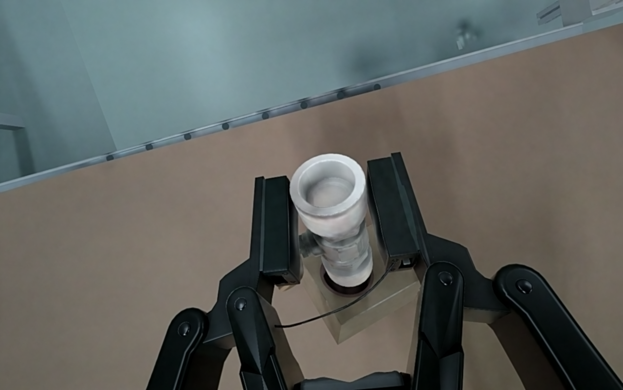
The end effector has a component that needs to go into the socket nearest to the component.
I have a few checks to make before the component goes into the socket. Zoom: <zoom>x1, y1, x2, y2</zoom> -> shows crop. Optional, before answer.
<zoom>250, 80, 530, 360</zoom>
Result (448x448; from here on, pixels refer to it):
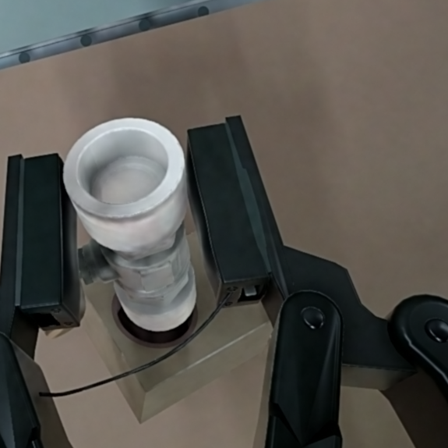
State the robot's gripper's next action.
Swing the component's back end 9° right and 17° away from the camera, pivoting on its leading end. Then guide it straight in.
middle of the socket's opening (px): (154, 308)
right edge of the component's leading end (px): (195, 299)
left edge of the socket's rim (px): (117, 300)
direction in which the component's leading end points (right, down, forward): [0.20, 0.55, 0.81]
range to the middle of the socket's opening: 22.4 cm
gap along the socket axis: 12.4 mm
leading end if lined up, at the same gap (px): (157, 292)
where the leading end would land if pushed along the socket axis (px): (155, 309)
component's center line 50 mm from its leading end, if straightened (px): (171, 214)
